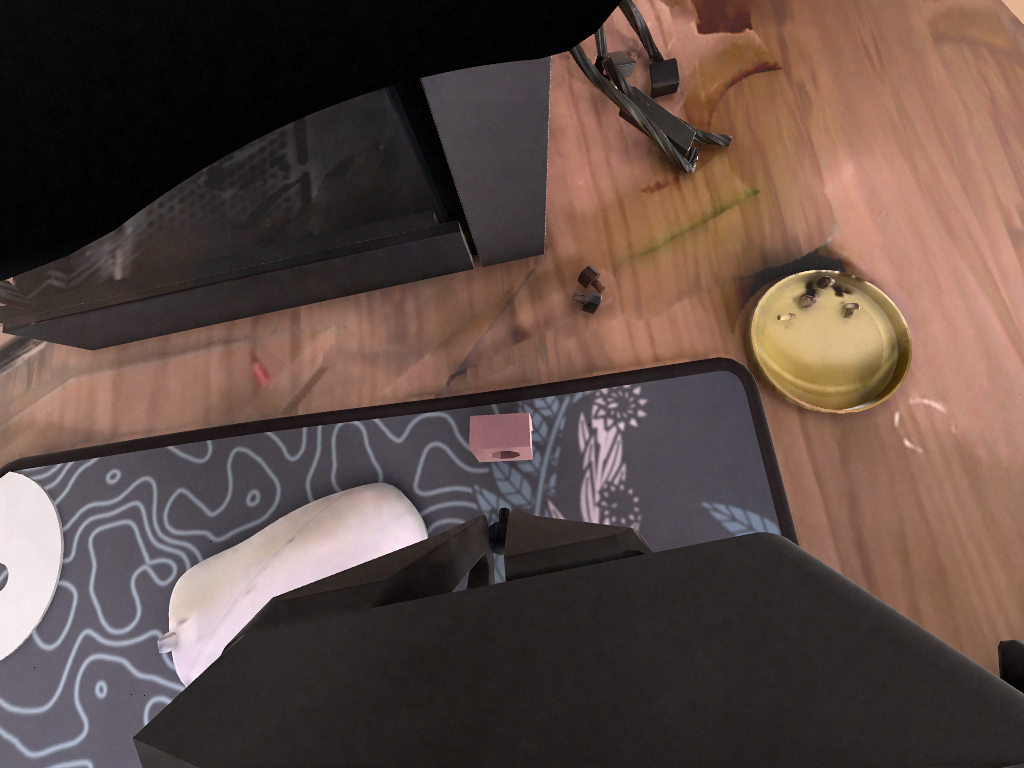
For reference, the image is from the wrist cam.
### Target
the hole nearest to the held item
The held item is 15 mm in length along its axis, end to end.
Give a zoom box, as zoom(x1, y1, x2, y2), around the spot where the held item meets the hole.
zoom(450, 430, 590, 570)
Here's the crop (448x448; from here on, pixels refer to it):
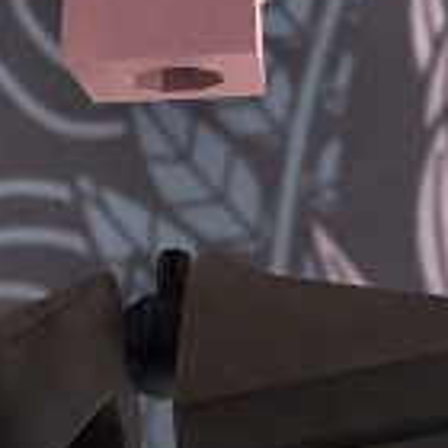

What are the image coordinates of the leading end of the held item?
(175, 257)

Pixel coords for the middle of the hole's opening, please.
(175, 80)

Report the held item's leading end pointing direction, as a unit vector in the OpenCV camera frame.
[0.03, -0.63, 0.78]

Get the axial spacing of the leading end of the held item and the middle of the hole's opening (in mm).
18.5 mm

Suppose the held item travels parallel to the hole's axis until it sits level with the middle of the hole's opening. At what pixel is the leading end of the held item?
(172, 96)

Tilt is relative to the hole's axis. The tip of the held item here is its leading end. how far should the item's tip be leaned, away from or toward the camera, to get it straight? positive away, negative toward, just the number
-24°

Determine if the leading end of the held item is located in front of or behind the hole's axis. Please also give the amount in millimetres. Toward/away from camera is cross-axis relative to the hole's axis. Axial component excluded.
Behind, 7.8 mm

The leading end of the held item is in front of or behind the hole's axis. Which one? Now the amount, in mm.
Behind, 7.8 mm

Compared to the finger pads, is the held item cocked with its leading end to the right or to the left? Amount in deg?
Right, 9 degrees
